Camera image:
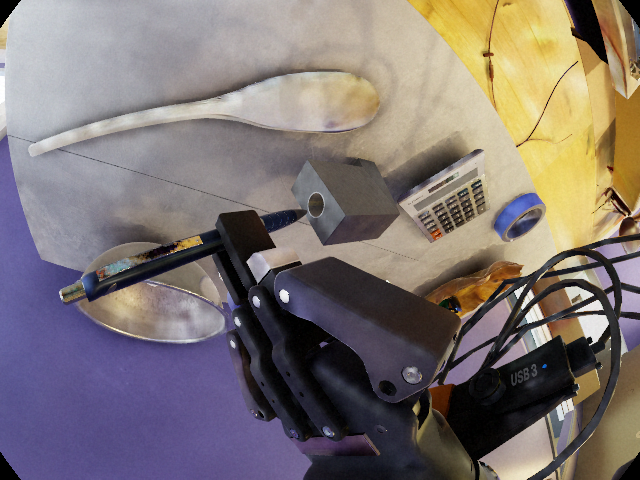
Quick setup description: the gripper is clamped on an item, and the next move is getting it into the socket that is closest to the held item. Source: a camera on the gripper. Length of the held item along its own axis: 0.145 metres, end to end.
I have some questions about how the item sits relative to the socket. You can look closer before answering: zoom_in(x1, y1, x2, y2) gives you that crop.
zoom_in(240, 130, 350, 240)
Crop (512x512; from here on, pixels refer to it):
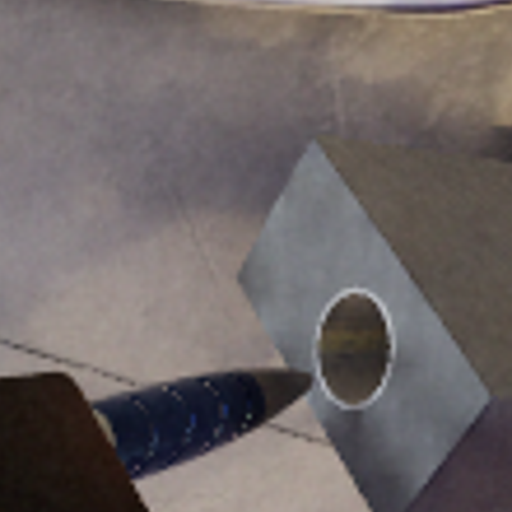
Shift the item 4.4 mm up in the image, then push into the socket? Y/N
No. Swing the item's rear end 10° up in the image and 14° away from the camera, pivoting on its leading end. Then make that move, and guide it straight in.
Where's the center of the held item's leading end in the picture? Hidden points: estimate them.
(305, 380)
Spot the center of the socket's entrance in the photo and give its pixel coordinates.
(352, 349)
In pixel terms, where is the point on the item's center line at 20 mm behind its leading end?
(210, 410)
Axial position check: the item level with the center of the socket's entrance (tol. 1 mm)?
no
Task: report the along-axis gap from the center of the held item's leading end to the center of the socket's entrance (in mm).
8.1
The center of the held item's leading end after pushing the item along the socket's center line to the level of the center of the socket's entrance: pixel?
(350, 379)
